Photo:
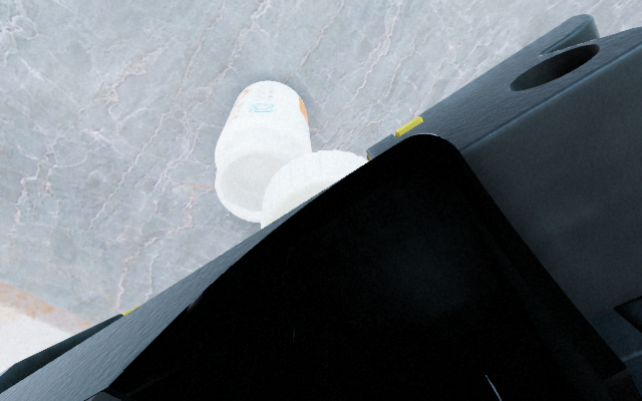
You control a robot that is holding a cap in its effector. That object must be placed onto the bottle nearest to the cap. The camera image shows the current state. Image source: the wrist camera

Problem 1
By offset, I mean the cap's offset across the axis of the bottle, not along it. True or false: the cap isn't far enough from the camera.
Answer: True
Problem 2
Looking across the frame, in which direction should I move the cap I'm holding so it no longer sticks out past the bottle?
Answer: To the left.
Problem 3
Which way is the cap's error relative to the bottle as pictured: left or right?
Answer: Right
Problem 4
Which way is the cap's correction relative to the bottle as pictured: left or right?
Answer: Left
